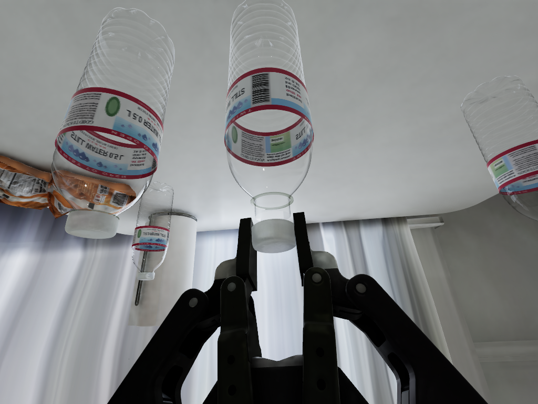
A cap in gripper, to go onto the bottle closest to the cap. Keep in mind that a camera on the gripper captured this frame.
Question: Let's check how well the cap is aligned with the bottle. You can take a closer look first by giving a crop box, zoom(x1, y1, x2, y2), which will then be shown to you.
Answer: zoom(230, 170, 330, 270)
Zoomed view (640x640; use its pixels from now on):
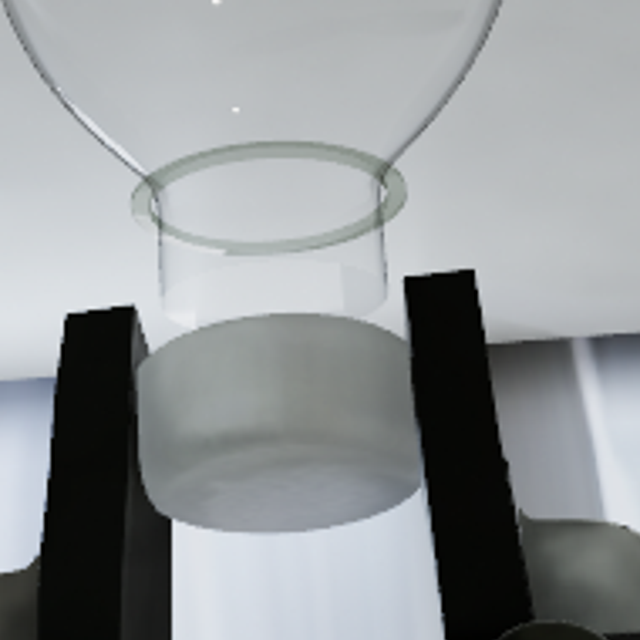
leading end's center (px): (277, 377)
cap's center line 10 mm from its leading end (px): (284, 474)
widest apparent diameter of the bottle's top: 228 px
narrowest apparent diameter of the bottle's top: 75 px
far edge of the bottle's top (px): (276, 336)
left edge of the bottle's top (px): (159, 307)
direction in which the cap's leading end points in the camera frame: [-0.05, -0.85, 0.52]
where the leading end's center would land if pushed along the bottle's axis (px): (273, 308)

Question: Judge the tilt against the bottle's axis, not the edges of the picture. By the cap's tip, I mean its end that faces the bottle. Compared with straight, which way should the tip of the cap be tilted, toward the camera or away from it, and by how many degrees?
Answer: Toward the camera, 8°

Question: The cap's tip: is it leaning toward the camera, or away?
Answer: away

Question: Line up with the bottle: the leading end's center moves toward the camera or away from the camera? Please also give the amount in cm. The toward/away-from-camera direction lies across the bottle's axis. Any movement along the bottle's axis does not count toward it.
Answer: 0.22 cm toward

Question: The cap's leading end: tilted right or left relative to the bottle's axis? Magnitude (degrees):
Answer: 1° left
